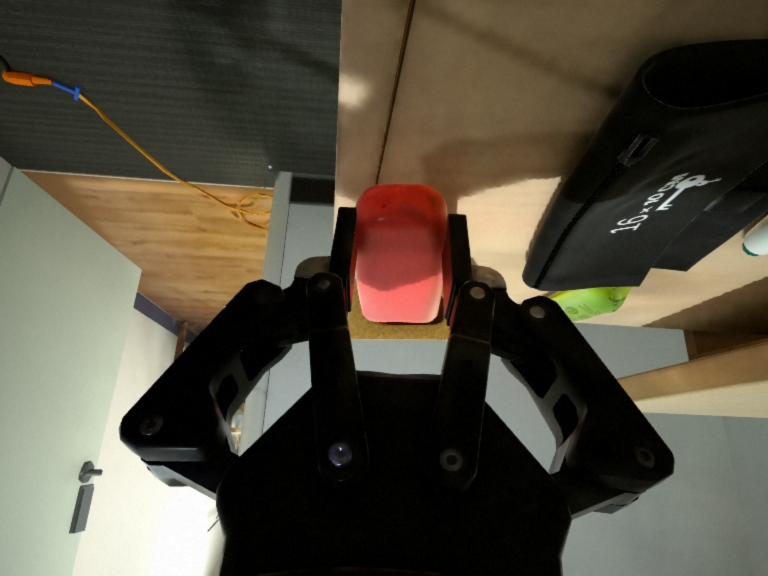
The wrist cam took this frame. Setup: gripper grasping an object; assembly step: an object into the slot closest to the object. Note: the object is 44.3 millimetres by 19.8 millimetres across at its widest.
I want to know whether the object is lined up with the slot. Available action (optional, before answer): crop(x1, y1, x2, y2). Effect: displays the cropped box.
crop(260, 160, 580, 480)
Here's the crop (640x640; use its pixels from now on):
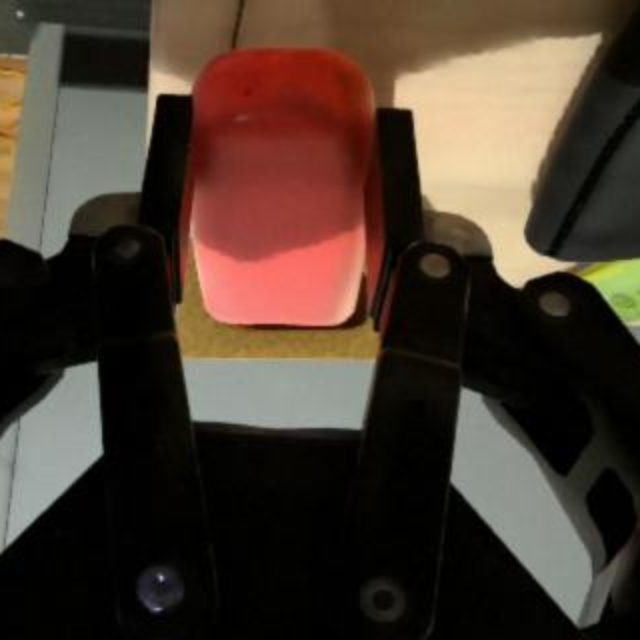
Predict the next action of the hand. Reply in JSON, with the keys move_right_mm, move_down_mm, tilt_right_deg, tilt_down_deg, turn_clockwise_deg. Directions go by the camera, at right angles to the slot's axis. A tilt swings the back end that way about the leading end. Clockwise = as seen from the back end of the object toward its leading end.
{"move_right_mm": 3.7, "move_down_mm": -0.3, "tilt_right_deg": -4, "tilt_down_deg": 20, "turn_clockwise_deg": 0}
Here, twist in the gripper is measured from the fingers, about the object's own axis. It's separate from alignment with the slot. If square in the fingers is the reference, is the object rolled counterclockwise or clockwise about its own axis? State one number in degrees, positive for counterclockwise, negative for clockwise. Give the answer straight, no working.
1
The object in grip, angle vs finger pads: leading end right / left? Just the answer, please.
Right
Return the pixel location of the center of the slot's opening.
(294, 296)
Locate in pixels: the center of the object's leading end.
(280, 296)
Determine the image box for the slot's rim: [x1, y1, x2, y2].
[219, 260, 370, 332]
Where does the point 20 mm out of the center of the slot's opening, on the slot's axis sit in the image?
(290, 295)
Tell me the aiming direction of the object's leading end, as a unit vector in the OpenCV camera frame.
[0.03, 0.39, 0.92]
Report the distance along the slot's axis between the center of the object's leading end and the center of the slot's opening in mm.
Can't tell exactly from nearly end-on: probably 0 to 16 mm. A look from the side would help.
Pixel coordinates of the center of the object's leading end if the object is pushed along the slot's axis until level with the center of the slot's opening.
(282, 297)
